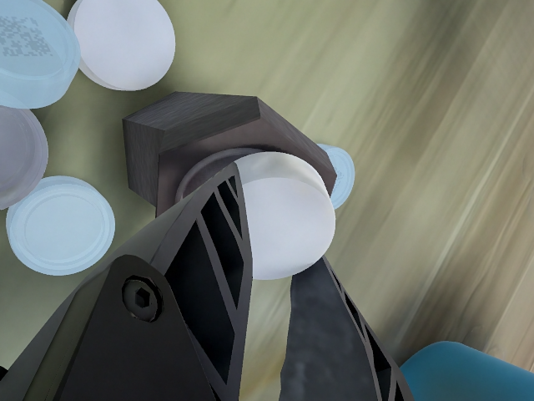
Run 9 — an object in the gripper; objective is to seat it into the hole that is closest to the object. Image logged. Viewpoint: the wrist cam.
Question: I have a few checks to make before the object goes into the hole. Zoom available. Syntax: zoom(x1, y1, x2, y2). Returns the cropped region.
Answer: zoom(90, 10, 420, 340)
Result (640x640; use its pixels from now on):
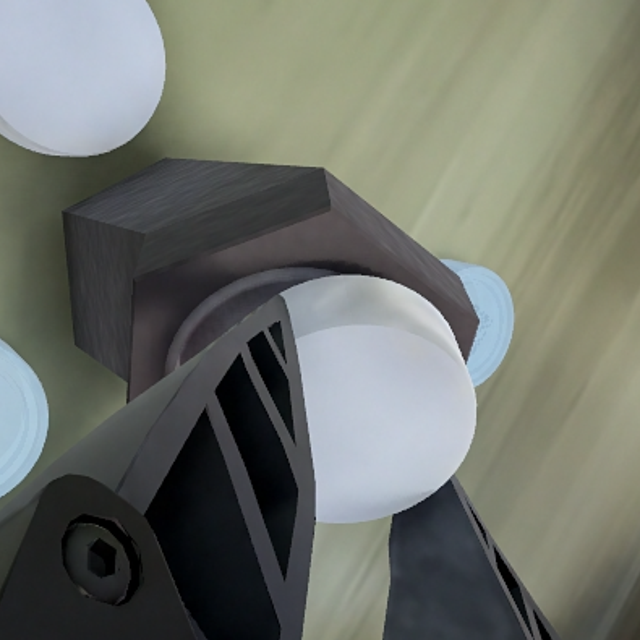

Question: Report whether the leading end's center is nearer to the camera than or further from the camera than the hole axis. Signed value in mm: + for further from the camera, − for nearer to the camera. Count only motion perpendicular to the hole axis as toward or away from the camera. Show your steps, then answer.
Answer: Leading end at (343, 378), hole at (297, 386)
Gap along the axis ≈ 4.5 mm
Pushed straight in, it lands at (340, 361)
Its miss has a component of 20.0 px nearer to the camera
Scale that way ≈ 5.8 px/mm
Offset = 20.0 / 5.8 = 3.4 mm
=> -3.4

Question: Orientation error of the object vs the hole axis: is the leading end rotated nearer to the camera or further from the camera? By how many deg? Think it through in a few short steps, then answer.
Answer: If it were straight, the object would be seen about 34° from end-on
It's seen about 35° from end-on
Its back end leans 35 - 34 = 1° further from the camera, so its leading end points nearer to the camera
=> nearer, 1 degree

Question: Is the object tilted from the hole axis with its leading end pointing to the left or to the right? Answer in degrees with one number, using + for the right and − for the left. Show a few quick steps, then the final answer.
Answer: Leading end at (343, 378)
10 mm back along its center line: (351, 423)
If it were straight, that would be at (350, 422)
The difference has a component of 1.2 px to the right
At about 7.85 px/mm, that's 1.2 / 7.85 = 0.2 mm
Its back end leans asin(0.2 / 10) = 1° that way, so its leading end points to the left
=> -1

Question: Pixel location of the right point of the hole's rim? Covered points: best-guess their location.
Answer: (417, 372)

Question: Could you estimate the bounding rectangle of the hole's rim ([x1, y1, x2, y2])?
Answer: [174, 277, 416, 478]

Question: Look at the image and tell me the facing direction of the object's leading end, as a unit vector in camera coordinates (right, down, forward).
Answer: [-0.10, -0.56, 0.82]
